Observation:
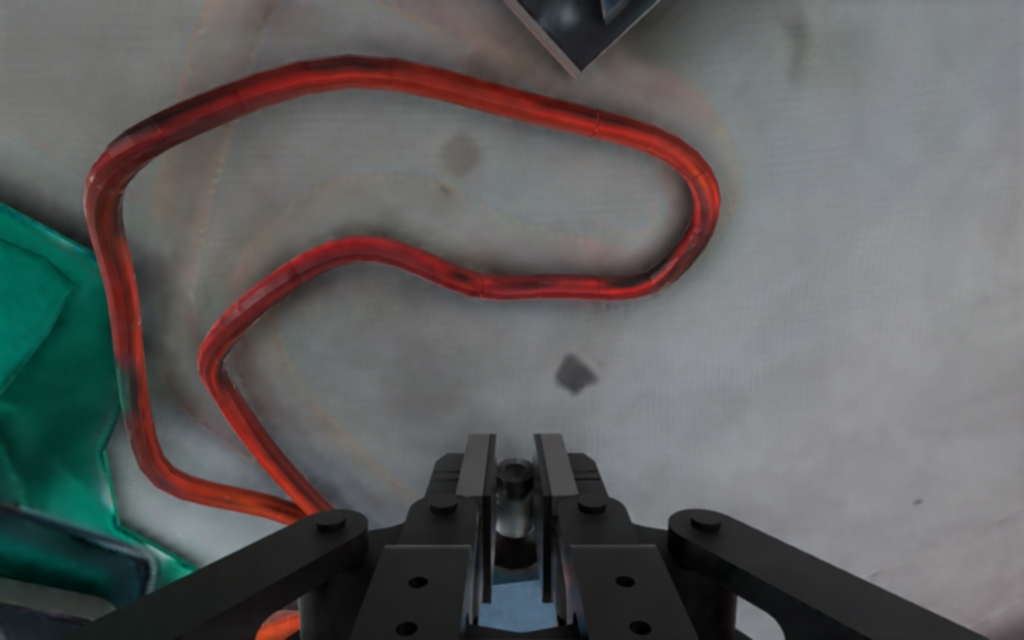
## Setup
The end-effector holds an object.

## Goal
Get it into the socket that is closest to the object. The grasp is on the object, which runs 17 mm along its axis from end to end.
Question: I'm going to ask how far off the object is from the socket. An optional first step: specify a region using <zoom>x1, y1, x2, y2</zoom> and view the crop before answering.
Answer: <zoom>430, 420, 610, 600</zoom>
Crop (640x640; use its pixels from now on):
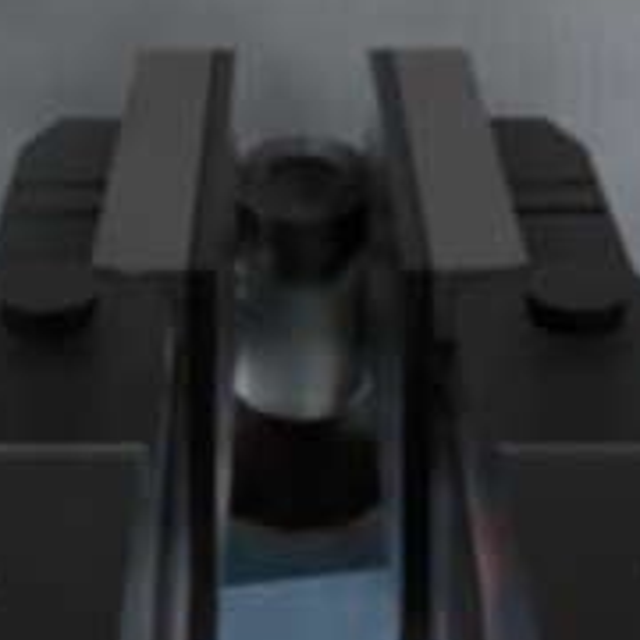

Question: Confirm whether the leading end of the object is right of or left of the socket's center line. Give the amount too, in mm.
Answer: 0.2 mm right

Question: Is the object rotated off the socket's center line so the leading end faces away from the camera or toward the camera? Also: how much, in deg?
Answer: 1 deg away

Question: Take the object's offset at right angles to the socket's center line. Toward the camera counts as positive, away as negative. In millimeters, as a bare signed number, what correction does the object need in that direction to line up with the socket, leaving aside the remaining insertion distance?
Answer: 5.5

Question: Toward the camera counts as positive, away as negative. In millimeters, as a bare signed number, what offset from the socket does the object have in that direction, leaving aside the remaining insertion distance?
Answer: -5.5
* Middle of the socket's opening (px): x=298, y=457
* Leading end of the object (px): x=301, y=385
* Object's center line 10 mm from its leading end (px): x=302, y=266
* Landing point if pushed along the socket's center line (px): x=301, y=404
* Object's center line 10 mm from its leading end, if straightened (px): x=301, y=265
